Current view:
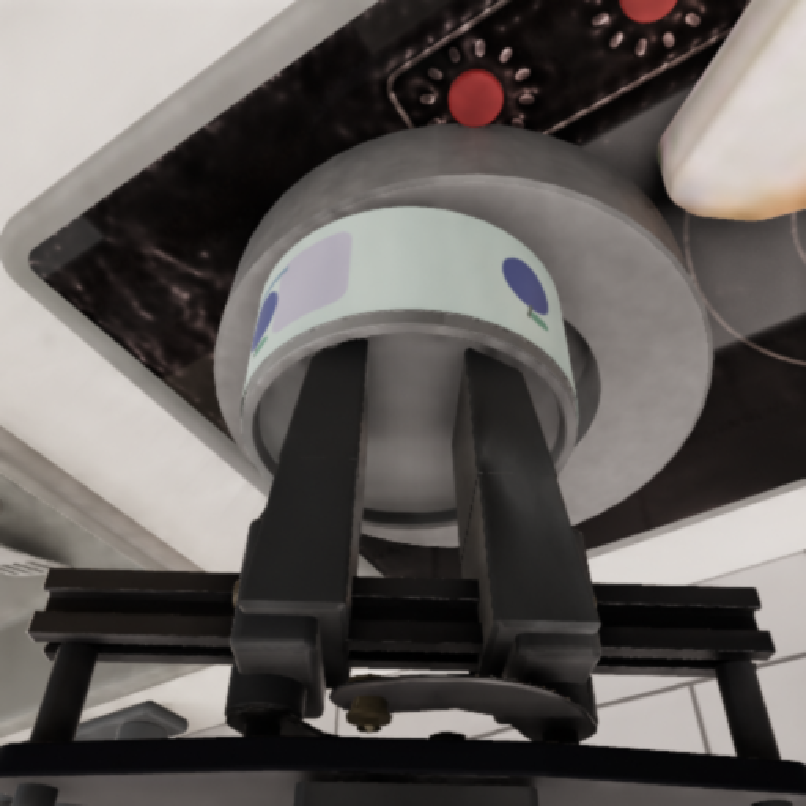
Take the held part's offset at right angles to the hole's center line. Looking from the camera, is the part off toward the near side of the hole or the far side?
Near side

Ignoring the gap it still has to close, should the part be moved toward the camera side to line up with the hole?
No

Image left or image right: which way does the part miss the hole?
Image left

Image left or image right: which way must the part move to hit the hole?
Image right

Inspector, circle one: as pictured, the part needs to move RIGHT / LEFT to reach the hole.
Right

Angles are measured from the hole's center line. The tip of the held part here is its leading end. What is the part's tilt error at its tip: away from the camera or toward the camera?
The tip is off by 7° toward the camera.
